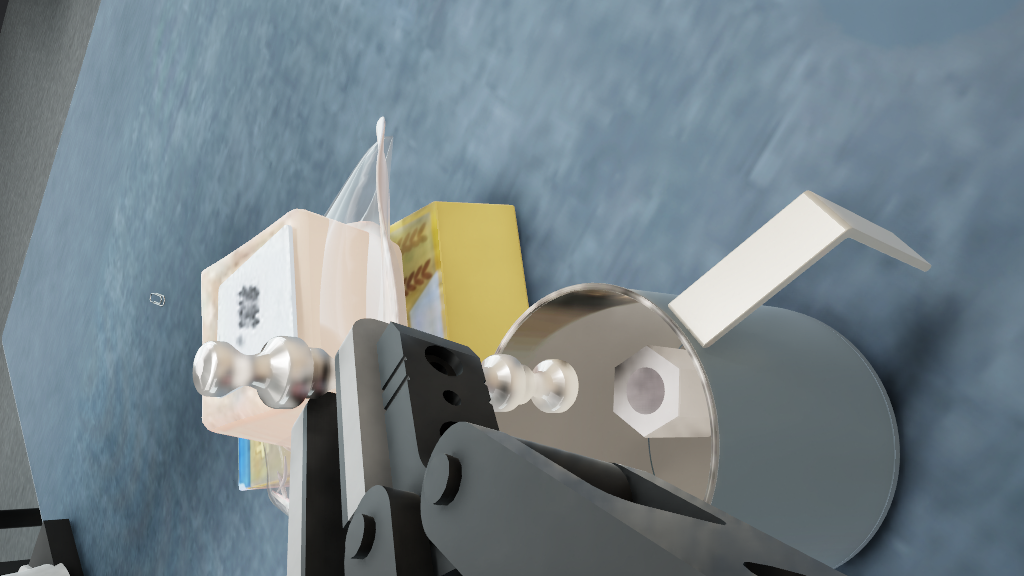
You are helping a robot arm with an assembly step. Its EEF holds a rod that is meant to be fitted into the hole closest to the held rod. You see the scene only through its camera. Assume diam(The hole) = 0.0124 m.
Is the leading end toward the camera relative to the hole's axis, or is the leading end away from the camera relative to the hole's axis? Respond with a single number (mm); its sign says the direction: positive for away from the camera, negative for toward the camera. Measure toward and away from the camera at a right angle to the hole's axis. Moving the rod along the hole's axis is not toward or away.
-9.3
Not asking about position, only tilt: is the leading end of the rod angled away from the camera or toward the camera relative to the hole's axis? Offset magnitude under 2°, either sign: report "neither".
neither
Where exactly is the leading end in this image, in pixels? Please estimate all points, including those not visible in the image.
[560, 386]
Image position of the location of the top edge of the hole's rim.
[646, 367]
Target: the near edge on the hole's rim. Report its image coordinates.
[664, 392]
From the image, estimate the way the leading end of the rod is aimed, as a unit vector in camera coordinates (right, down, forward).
[0.71, 0.12, 0.70]
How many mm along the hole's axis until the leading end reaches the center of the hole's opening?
44.3 mm
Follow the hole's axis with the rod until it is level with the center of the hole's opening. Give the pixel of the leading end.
[674, 393]
